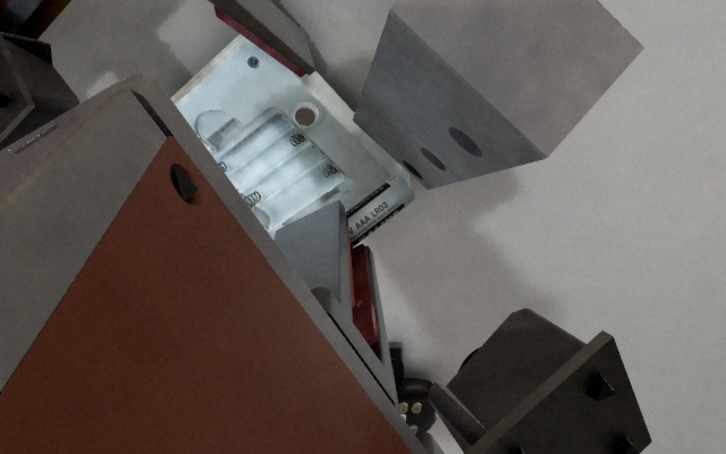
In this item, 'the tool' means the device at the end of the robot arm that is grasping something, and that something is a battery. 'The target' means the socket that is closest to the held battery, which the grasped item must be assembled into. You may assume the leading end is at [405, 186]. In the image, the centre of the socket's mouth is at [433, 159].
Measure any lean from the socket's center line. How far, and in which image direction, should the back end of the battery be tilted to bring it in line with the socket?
10° to the right
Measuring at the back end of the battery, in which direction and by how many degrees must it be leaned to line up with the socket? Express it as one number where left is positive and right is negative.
-10°
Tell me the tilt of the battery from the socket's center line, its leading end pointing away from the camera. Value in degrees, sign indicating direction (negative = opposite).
9
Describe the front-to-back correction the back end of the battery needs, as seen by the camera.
Leaning away from the camera
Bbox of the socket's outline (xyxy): [419, 147, 446, 170]
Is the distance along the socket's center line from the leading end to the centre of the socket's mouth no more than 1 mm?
No
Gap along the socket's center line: 12.3 mm
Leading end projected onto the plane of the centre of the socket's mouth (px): [431, 157]
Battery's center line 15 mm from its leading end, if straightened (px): [374, 221]
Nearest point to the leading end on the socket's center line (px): [407, 187]
